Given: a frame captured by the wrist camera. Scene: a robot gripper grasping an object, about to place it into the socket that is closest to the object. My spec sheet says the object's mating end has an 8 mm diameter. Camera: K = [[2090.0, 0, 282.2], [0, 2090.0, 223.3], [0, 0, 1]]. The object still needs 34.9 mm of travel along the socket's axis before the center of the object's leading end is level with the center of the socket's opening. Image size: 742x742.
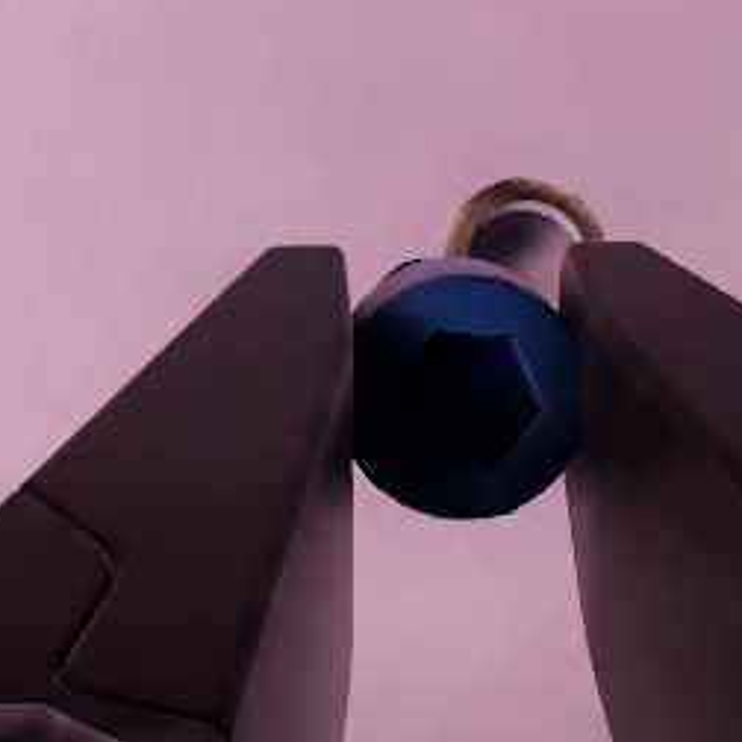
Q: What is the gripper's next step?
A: Swing the object's back end 4.5° left and 10.7° up in the image, pivoting on its leading end. Move the object 7 mm right and 7 mm up in the image. Then guide it straight in.
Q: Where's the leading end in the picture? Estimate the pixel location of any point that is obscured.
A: (428, 320)
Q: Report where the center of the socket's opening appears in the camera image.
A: (526, 257)
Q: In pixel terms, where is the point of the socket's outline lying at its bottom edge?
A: (527, 317)
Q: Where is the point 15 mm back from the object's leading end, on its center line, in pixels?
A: (445, 358)
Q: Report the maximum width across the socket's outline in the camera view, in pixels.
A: 119
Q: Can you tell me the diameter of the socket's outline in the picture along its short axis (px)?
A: 116
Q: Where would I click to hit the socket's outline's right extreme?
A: (586, 257)
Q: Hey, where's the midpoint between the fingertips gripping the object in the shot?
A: (431, 338)
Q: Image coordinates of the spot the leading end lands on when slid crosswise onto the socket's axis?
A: (543, 215)
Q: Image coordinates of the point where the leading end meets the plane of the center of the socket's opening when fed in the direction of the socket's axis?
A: (435, 340)
